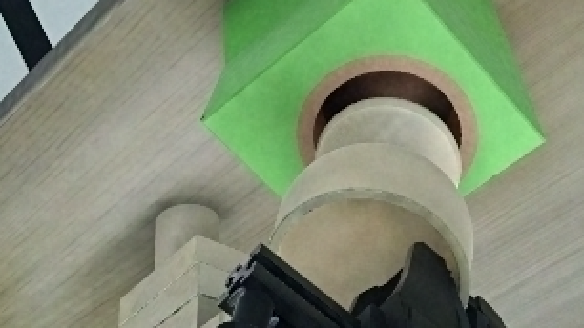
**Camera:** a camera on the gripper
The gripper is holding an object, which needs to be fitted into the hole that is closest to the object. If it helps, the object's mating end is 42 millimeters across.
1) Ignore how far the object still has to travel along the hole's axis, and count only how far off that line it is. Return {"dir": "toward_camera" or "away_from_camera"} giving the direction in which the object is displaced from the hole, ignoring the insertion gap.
{"dir": "away_from_camera"}
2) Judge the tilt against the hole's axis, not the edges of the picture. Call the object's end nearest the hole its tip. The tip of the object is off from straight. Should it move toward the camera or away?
toward
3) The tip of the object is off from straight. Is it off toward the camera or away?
away
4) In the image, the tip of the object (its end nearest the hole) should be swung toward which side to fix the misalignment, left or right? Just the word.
left
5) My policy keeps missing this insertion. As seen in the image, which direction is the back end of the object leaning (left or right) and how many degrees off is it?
Left, 5 degrees
